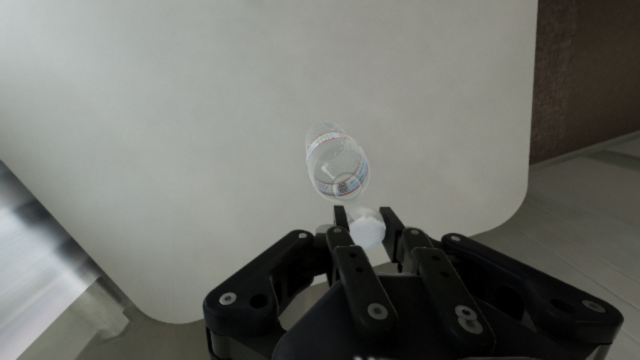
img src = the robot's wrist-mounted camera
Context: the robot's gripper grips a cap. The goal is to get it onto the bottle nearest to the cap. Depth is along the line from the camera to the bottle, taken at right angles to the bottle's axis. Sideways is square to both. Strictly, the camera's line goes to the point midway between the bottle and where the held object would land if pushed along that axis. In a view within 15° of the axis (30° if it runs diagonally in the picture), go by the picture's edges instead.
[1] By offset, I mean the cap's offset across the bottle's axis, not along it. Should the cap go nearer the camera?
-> Yes

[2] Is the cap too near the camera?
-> No

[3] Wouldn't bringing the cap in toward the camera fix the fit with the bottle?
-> Yes
